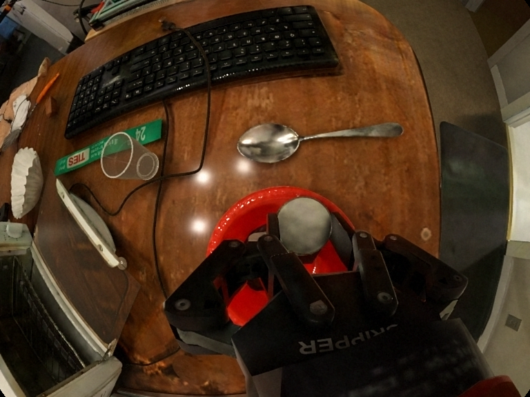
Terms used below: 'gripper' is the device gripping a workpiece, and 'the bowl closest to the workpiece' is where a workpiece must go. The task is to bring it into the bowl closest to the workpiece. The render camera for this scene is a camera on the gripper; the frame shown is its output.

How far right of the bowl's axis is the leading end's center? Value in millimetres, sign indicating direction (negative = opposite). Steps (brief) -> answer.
Leading end at (302, 226), bowl at (284, 271)
Gap along the axis ≈ 16.2 mm
Pushed straight in, it lands at (301, 225)
Its miss has a component of 16.3 px right
Scale that way ≈ 1.17 px/mm
Offset = 16.3 / 1.17 = 13.9 mm
So: 13.9
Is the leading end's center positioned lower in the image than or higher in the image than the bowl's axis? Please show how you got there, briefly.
Leading end at (302, 226), bowl at (284, 271)
Gap along the axis ≈ 16.2 mm
Pushed straight in, it lands at (301, 225)
Its miss has a component of 45.8 px up in the image
Scale that way ≈ 1.15 px/mm
Offset = 45.8 / 1.15 = 39.8 mm
So: higher
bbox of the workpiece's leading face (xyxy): [273, 198, 329, 255]
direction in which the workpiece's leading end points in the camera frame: [-0.01, 0.22, 0.98]
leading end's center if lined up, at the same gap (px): (284, 276)
